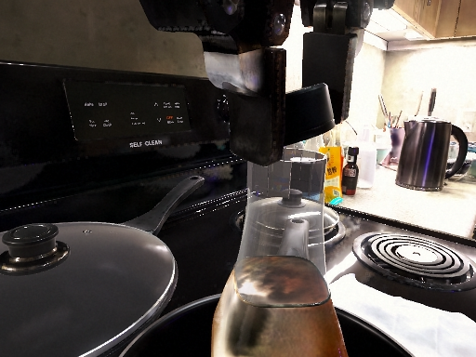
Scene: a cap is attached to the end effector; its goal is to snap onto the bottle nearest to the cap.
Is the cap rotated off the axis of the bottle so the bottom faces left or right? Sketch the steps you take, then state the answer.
Bottom at x=288, y=139
10 mm back along its center line: x=283, y=117
If it were straight, that would be at x=290, y=116
The difference has a component of 6.7 px left
At about 2.36 px/mm, that's 6.7 / 2.36 = 2.8 mm
Its upper end leans asin(2.8 / 10) = 16° that way, so its bottom points right
So: Right
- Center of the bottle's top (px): x=287, y=153
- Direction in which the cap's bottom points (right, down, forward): [0.26, 0.94, 0.24]
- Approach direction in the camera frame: [-0.02, 0.97, 0.25]
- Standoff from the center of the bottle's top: 6.2 mm
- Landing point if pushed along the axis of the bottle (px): x=287, y=153
